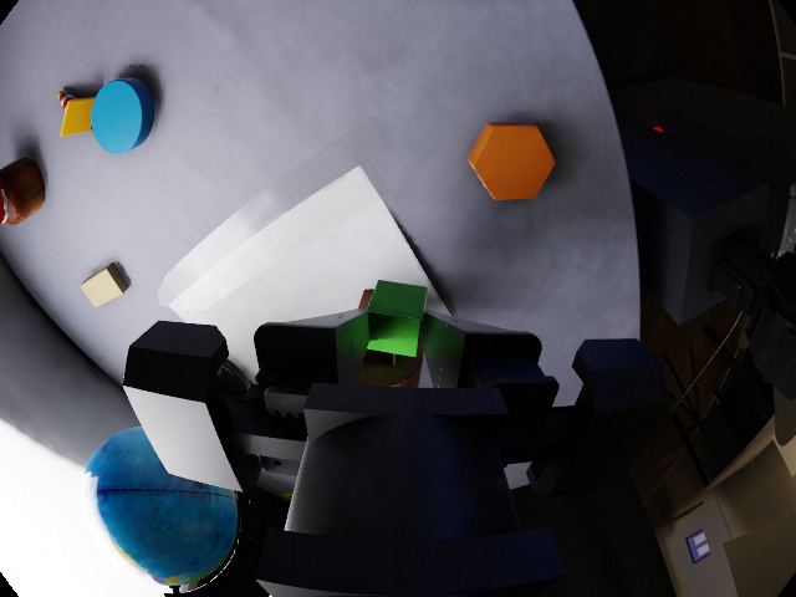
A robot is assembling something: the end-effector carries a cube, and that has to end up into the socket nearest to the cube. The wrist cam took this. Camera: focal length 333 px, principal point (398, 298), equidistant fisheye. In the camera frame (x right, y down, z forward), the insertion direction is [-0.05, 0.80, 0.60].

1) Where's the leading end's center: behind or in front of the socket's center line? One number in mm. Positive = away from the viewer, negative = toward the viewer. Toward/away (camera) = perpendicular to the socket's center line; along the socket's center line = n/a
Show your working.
Leading end at (395, 335), socket at (369, 345)
Gap along the axis ≈ 12.4 mm
Pushed straight in, it lands at (394, 351)
Its miss has a component of 5.2 px toward the viewer
Scale that way ≈ 1.23 px/mm
Offset = 5.2 / 1.23 = 4.2 mm
So: -4.2
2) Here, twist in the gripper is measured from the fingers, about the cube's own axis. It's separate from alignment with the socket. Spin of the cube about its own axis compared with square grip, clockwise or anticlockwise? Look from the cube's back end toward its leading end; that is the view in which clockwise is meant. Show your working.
Across its leading end, its midline runs from (372, 331) to (419, 339)
Square in the fingers, that would run from (371, 334) to (420, 336)
So it's rolled about 10° clockwise
So: Clockwise
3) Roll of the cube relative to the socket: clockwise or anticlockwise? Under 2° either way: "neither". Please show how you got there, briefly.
Across its leading end, its midline runs from (372, 331) to (419, 339)
Matched to the socket, that would run from (371, 335) to (420, 336)
So it's rolled about 11° clockwise
So: Clockwise
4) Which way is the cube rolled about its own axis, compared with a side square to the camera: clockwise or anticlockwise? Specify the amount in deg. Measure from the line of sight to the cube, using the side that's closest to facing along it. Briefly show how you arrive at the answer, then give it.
Across its leading end, its midline runs from (372, 331) to (419, 339)
Square to the camera, that would run from (371, 334) to (420, 337)
So it's rolled about 8° clockwise
So: 8° clockwise
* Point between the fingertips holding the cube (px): (398, 314)
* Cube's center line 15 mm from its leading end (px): (397, 315)
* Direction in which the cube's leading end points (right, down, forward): [-0.05, 0.77, 0.63]
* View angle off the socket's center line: 45°
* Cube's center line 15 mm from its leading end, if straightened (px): (397, 314)
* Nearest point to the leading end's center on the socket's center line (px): (369, 330)
